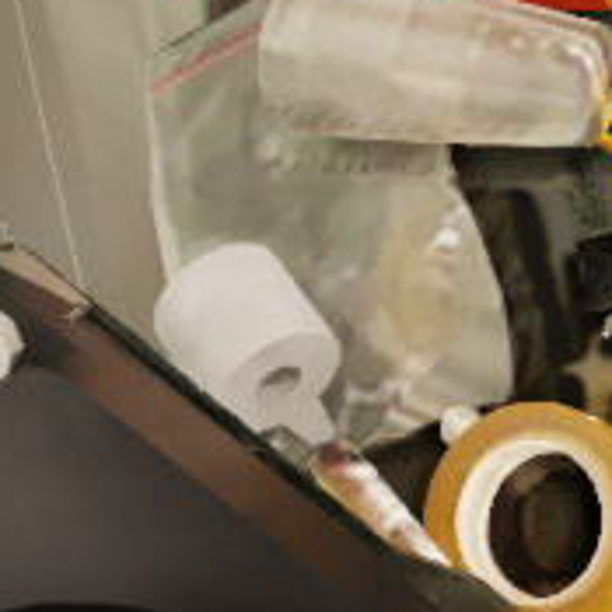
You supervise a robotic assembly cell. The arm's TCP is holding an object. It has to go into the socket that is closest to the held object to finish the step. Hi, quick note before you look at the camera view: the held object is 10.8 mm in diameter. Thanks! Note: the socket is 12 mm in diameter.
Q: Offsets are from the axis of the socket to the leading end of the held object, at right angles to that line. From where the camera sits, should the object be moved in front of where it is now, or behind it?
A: behind

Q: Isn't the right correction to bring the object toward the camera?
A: No

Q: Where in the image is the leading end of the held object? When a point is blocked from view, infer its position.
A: (327, 453)

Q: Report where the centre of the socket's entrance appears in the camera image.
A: (277, 385)

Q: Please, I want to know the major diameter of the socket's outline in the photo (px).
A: 55 px

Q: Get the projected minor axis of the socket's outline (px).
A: 28 px

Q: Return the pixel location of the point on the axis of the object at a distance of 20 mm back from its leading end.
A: (384, 526)

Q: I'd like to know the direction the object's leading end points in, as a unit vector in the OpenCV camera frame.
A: [-0.55, -0.72, 0.42]

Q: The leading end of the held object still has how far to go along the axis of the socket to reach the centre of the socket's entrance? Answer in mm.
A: 24 mm

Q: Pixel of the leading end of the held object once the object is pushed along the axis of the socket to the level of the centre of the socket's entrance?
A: (269, 368)

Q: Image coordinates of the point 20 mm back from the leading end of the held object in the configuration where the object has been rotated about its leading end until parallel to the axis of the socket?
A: (379, 530)
